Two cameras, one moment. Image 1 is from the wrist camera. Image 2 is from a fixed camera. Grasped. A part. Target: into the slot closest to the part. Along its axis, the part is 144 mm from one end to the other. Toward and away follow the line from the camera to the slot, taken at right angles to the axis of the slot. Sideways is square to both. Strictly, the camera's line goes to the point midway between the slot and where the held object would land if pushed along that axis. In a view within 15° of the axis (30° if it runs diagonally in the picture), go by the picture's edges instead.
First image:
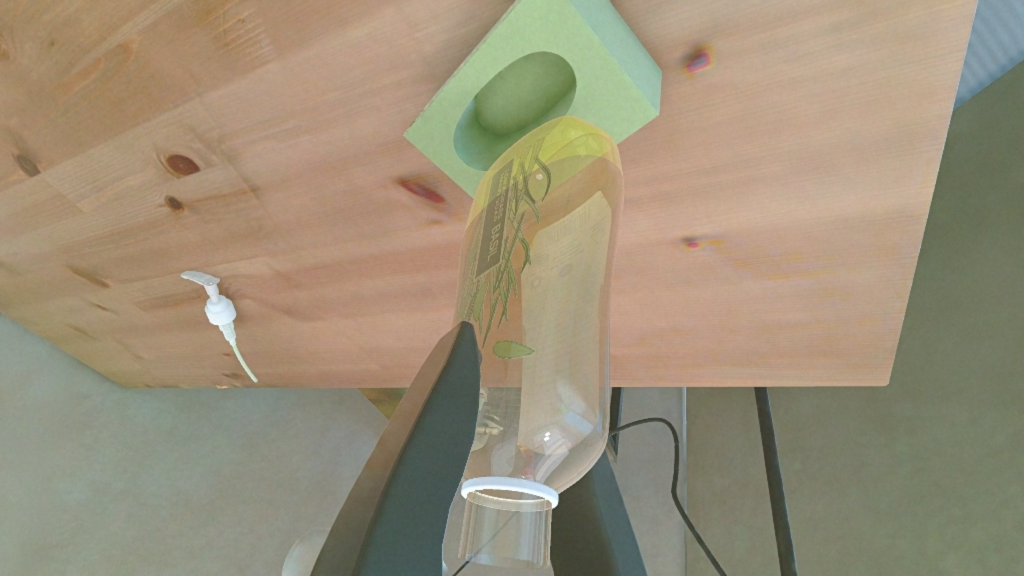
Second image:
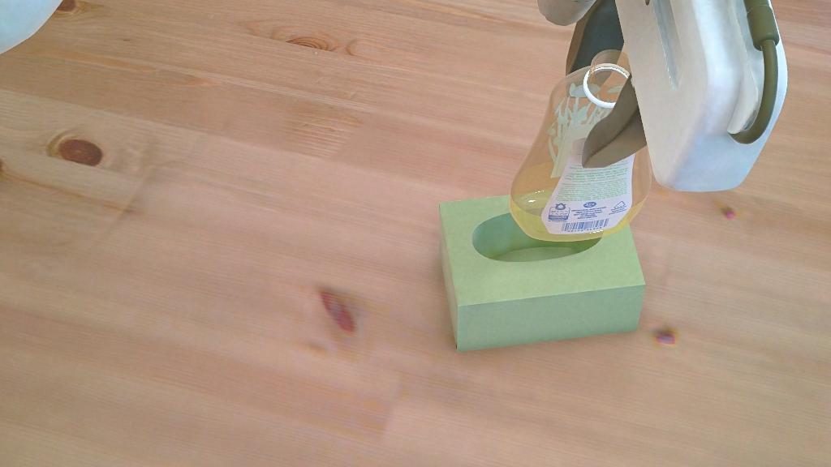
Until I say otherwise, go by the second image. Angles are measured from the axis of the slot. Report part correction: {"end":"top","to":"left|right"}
{"end":"top","to":"left"}

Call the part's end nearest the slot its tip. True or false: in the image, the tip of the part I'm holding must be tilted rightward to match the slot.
True

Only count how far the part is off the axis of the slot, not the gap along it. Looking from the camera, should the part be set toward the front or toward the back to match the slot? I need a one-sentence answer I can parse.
It should be set toward the back.

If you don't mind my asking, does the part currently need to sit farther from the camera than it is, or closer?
farther

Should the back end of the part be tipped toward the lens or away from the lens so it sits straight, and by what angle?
Away from the lens, 8°

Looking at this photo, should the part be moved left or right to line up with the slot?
It should be moved left.

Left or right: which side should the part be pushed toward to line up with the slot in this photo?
left
